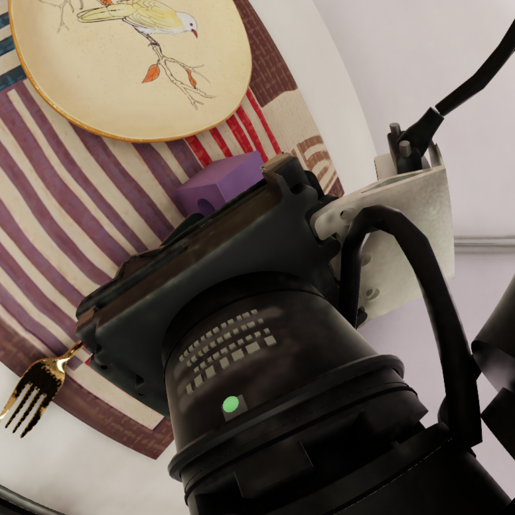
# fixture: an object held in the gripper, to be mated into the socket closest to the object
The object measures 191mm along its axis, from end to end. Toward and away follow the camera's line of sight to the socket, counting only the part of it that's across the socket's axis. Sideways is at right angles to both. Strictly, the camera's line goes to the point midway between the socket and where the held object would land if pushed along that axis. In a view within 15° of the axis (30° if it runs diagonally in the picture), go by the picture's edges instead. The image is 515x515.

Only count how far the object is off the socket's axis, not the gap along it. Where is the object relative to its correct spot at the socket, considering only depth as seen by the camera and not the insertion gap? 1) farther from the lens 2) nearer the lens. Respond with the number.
1

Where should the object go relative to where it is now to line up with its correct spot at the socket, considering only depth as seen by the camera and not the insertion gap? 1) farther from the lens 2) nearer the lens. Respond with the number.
2

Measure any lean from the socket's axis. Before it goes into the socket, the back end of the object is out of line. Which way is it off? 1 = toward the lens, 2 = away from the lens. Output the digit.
2

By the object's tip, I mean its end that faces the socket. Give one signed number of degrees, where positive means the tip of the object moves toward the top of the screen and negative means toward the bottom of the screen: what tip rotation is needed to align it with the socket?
-5

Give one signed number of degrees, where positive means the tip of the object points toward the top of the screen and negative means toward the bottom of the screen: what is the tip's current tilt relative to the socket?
5
